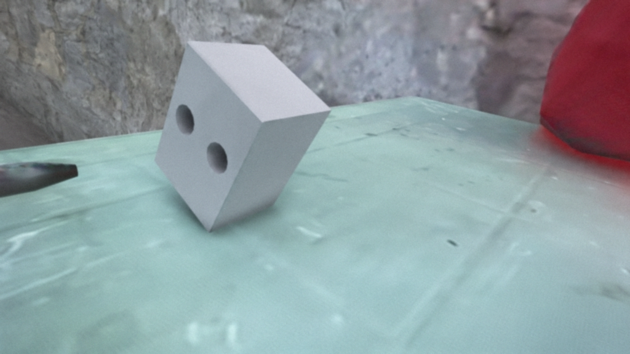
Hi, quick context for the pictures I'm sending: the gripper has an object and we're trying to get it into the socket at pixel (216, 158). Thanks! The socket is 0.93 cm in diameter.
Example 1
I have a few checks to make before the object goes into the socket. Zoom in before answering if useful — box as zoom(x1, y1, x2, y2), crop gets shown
zoom(0, 34, 320, 354)
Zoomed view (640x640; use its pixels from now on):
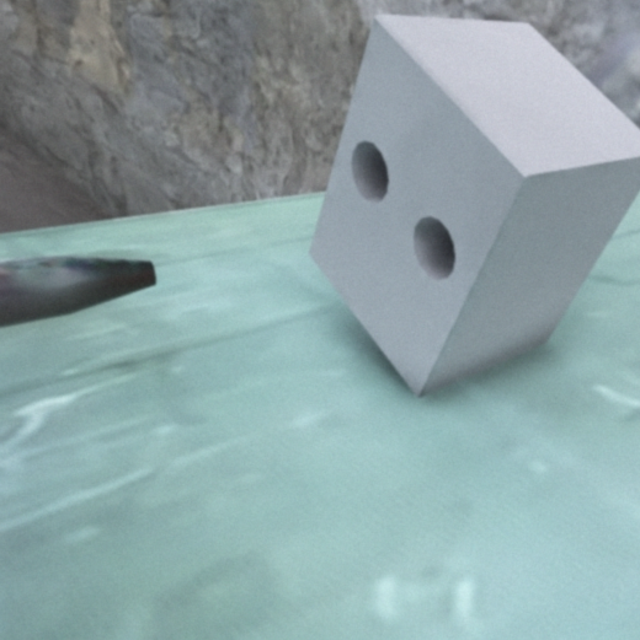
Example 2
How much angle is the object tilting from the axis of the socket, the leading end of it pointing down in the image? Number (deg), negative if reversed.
5
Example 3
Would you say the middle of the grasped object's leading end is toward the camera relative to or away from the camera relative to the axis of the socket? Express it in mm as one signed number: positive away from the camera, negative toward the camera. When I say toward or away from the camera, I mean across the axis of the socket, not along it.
7.2
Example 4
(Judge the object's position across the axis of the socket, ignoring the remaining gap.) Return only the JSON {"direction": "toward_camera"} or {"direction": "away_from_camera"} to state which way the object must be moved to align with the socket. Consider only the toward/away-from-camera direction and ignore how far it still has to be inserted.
{"direction": "toward_camera"}
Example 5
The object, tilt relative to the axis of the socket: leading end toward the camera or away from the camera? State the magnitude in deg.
Toward, 5 degrees
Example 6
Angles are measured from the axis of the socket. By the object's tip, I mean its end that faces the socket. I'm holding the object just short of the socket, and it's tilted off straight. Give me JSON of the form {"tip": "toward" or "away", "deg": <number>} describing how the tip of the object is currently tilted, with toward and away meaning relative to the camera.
{"tip": "toward", "deg": 5}
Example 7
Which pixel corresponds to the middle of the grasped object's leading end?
(152, 272)
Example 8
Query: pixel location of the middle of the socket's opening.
(433, 248)
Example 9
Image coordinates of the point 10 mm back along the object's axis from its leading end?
(38, 288)
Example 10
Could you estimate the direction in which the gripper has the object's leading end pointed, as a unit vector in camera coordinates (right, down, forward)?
[0.69, -0.17, 0.71]
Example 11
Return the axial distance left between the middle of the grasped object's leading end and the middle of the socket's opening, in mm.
32.2 mm
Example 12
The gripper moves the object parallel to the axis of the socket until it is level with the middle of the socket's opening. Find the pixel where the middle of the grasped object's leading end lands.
(396, 223)
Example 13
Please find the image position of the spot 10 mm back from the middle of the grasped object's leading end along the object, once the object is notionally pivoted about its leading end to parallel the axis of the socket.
(42, 295)
